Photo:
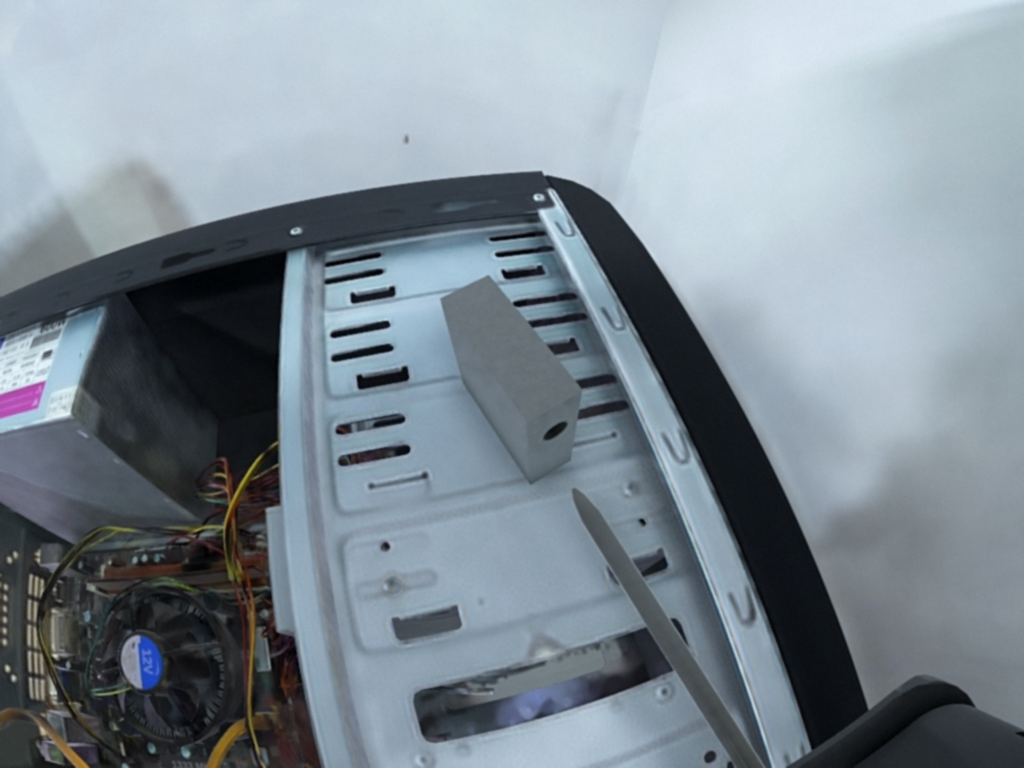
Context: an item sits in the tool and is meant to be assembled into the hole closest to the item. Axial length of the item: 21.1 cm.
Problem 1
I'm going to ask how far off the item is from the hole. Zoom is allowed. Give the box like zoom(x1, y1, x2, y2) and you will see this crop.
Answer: zoom(490, 390, 660, 560)
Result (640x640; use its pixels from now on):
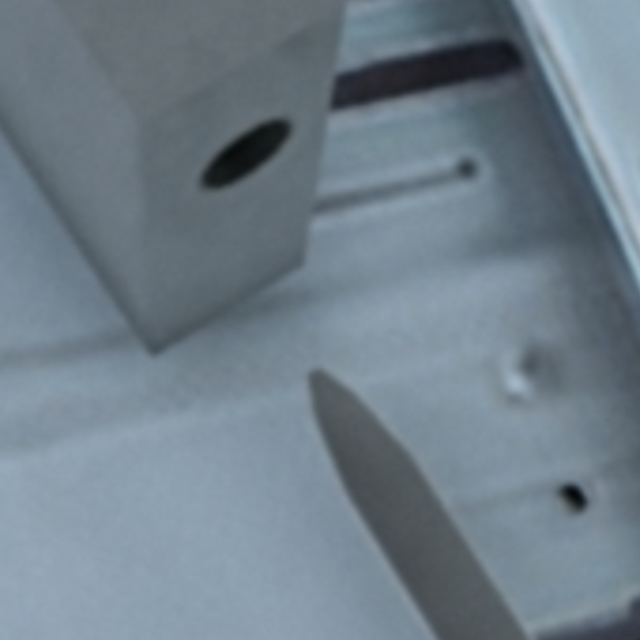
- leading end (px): (314, 373)
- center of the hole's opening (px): (246, 154)
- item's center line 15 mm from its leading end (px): (426, 551)
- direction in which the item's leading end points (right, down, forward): [-0.43, -0.67, 0.61]
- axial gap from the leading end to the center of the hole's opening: 14 mm
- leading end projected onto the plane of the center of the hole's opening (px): (199, 211)
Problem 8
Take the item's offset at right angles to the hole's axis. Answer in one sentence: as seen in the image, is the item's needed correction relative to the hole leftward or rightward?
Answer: Its needed correction is rightward.
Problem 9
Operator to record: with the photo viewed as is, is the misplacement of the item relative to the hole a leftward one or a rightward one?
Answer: Leftward
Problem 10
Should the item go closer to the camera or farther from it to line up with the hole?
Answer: Closer
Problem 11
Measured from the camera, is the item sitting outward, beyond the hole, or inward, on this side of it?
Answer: Outward
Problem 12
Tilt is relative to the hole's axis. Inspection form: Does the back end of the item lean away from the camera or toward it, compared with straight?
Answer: The back end leans 10.3° toward the camera.
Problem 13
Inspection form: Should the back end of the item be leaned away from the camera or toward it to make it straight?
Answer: The back end should be leaned 10.3° away from the camera.
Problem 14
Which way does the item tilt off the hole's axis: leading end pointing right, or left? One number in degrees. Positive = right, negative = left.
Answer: 2.6
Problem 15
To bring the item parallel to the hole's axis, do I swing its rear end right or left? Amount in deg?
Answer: right, 2.6 degrees
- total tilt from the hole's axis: 10.6 degrees
